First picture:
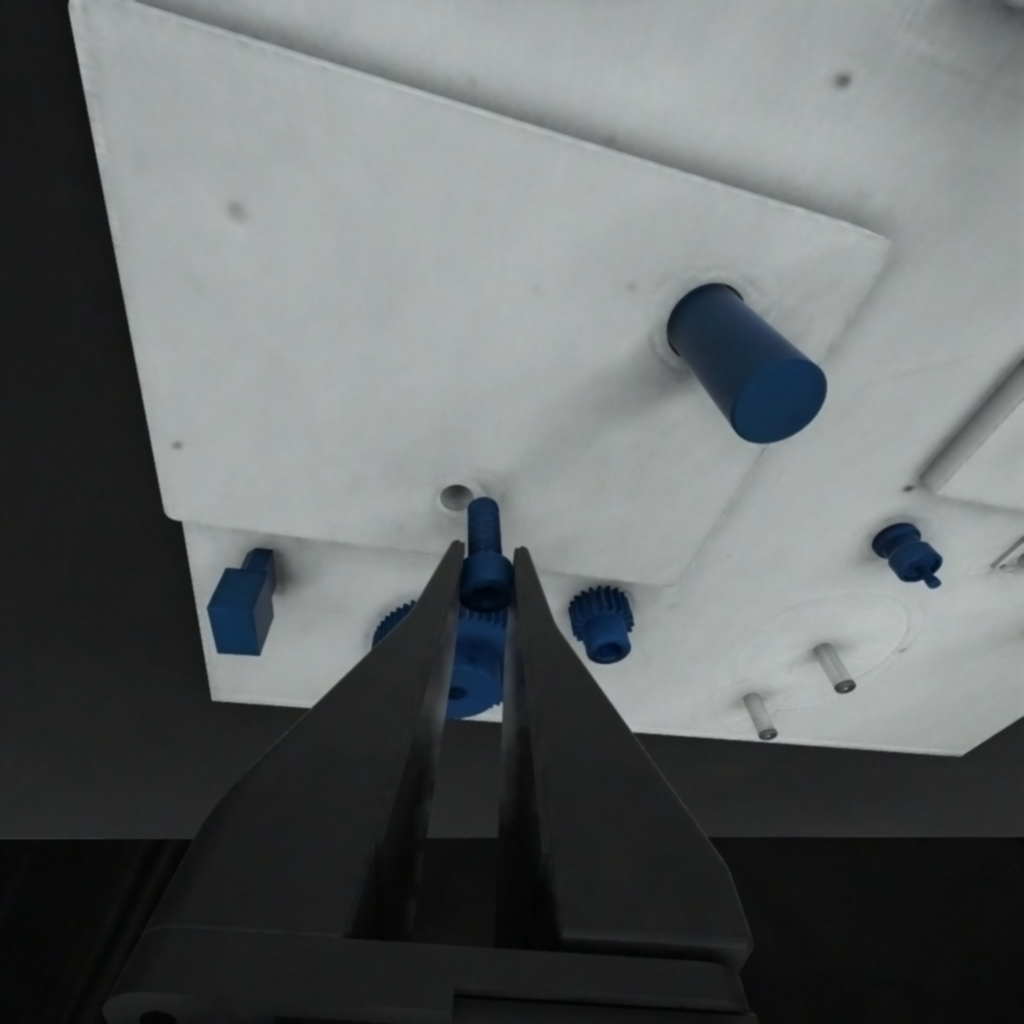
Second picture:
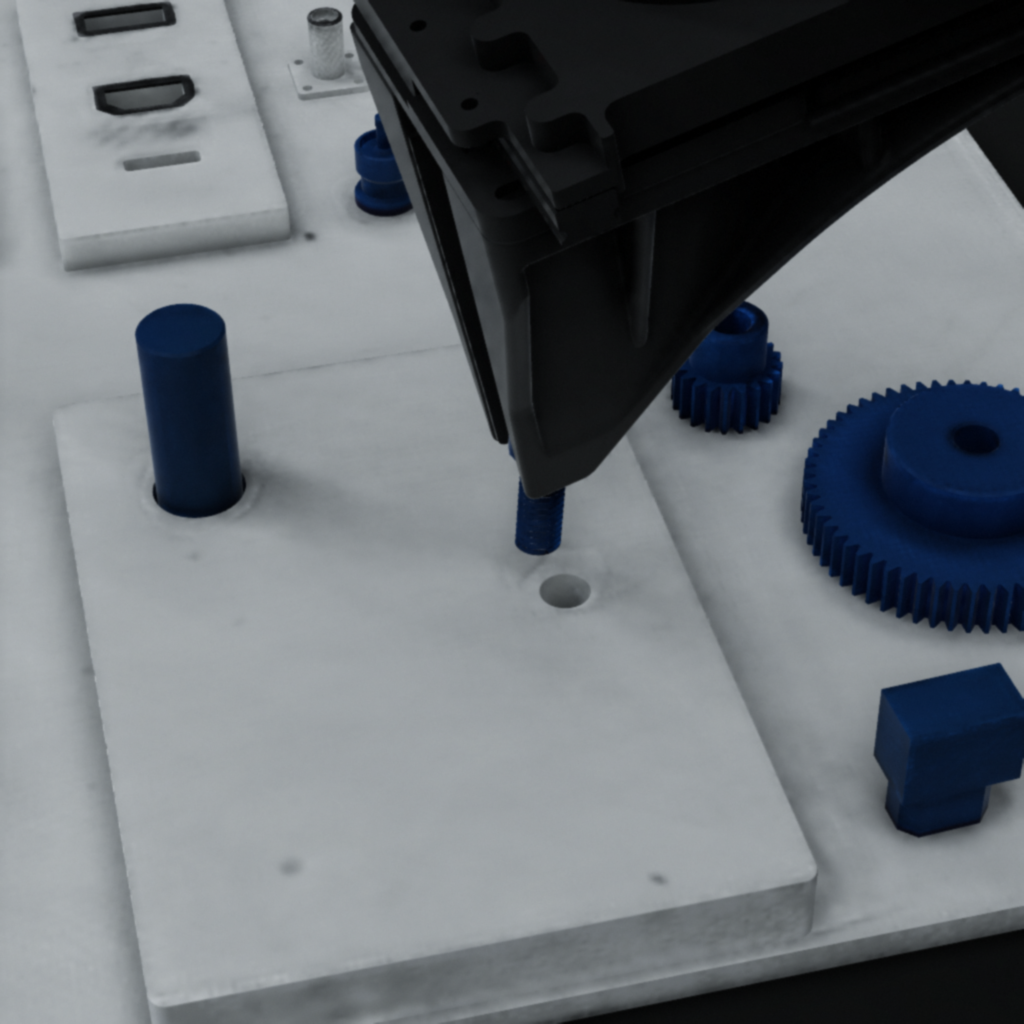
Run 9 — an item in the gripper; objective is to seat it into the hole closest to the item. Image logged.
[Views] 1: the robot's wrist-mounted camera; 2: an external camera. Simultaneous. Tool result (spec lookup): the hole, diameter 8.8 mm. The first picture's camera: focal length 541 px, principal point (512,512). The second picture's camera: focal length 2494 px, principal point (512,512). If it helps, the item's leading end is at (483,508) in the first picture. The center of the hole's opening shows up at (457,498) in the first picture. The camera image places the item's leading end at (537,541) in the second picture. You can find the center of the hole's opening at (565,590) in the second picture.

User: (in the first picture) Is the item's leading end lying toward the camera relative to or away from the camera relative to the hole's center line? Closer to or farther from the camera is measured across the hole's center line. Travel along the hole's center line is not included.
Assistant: Toward
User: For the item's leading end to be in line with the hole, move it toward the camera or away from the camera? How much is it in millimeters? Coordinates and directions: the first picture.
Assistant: Away, 2.0 mm
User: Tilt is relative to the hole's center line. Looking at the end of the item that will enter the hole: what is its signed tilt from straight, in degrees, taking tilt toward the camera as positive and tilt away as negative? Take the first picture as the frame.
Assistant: 4°
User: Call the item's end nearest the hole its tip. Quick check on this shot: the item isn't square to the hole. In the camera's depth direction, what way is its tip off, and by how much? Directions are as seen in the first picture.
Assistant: Toward the camera, 4°
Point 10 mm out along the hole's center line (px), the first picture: (456,522)
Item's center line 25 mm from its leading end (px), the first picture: (486,585)
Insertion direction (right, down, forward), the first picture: [-0.06, -0.64, 0.77]
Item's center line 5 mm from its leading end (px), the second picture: (539,519)
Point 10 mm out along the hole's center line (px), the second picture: (565,547)
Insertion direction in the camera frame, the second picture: [0.01, 0.76, 0.65]
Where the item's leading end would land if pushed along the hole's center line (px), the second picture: (538,570)
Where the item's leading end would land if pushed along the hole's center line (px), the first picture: (482,492)
